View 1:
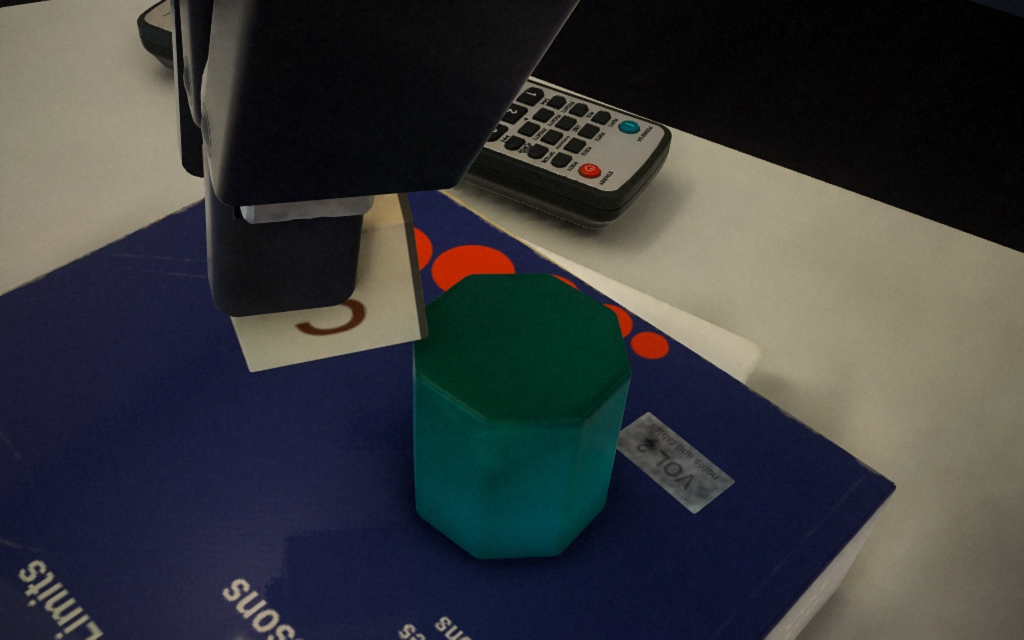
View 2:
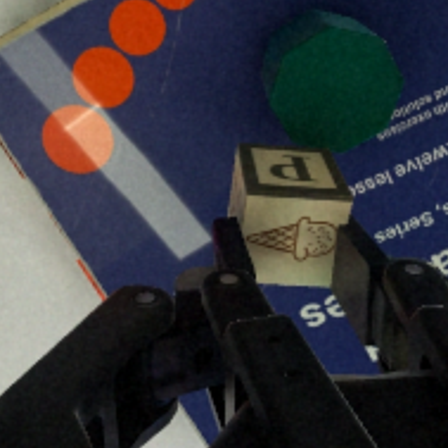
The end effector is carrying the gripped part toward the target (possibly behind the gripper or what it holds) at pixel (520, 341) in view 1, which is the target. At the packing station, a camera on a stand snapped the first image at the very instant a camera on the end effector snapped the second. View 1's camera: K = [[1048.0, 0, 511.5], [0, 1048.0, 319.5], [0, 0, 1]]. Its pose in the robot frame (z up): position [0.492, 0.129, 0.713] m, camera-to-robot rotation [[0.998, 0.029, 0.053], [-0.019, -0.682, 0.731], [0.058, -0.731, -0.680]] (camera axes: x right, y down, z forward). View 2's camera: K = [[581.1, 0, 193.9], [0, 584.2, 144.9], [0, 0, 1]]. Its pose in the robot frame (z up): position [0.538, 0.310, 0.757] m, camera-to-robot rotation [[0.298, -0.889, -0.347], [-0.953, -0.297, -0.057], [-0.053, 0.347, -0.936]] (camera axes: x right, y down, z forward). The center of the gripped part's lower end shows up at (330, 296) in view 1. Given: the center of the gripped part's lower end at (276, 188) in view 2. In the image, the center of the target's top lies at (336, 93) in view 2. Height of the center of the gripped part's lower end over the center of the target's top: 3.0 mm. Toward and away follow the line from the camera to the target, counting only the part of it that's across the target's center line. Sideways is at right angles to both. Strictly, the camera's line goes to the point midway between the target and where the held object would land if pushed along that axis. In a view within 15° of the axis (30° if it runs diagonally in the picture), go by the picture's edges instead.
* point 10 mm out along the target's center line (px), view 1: (524, 299)
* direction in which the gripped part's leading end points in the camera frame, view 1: [0.03, 0.65, 0.76]
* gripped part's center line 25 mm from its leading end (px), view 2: (289, 234)
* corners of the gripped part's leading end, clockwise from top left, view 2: (237, 141), (329, 148), (311, 230), (225, 225)
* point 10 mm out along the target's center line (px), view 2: (342, 102)
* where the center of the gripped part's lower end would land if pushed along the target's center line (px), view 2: (275, 184)
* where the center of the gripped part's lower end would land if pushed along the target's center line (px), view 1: (331, 308)

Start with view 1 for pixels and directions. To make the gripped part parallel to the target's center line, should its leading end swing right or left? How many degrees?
left, 5°

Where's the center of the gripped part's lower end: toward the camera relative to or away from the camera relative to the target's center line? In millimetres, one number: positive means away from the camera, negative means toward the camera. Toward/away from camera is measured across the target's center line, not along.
8.5

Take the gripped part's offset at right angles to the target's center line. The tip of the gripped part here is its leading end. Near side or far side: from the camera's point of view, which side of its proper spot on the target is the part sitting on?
Far side

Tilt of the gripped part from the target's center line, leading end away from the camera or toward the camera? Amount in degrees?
away, 6°

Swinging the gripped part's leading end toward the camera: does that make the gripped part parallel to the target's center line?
yes
